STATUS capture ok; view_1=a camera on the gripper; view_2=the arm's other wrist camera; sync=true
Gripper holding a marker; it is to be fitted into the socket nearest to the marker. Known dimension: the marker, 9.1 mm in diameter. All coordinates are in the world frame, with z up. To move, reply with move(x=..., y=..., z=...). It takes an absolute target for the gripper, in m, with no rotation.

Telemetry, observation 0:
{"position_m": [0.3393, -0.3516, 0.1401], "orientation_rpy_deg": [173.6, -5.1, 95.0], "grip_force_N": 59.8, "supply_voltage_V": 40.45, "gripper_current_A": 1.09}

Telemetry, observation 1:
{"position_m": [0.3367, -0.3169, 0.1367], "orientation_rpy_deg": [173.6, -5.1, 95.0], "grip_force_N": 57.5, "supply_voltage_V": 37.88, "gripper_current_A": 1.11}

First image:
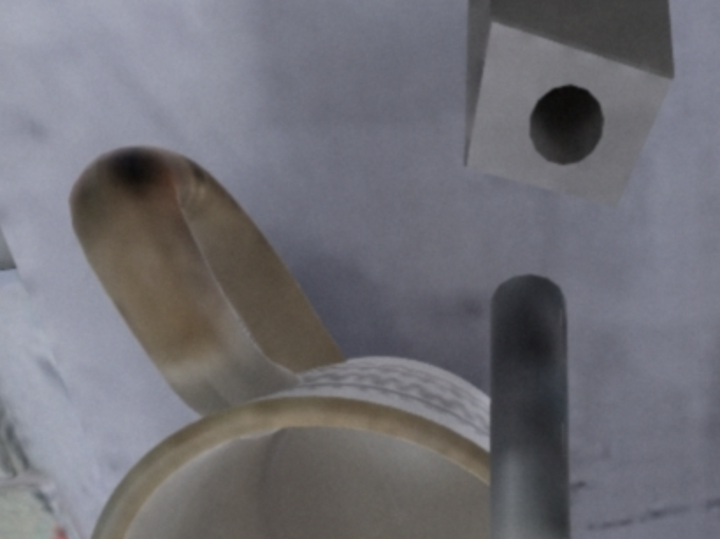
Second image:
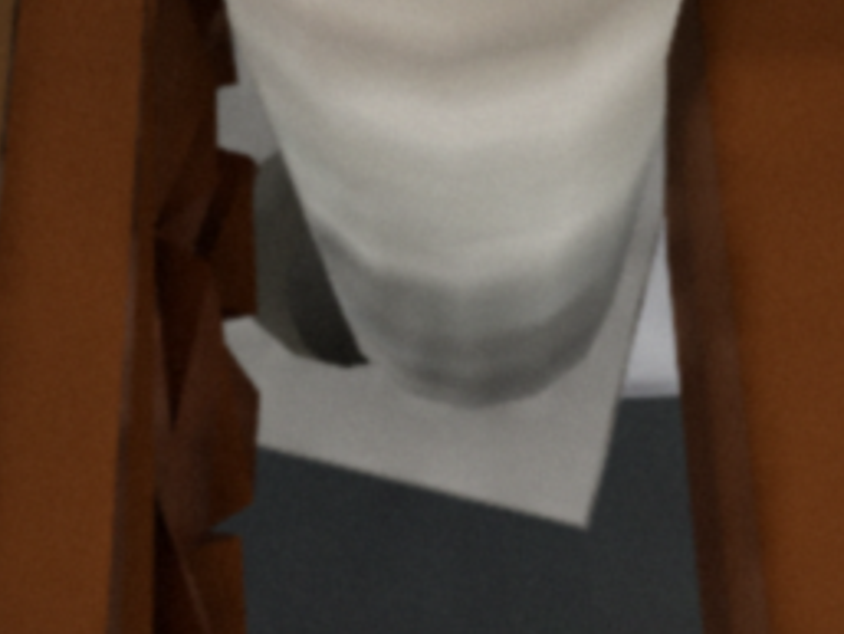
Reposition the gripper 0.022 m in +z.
move(x=0.3367, y=-0.3169, z=0.1587)
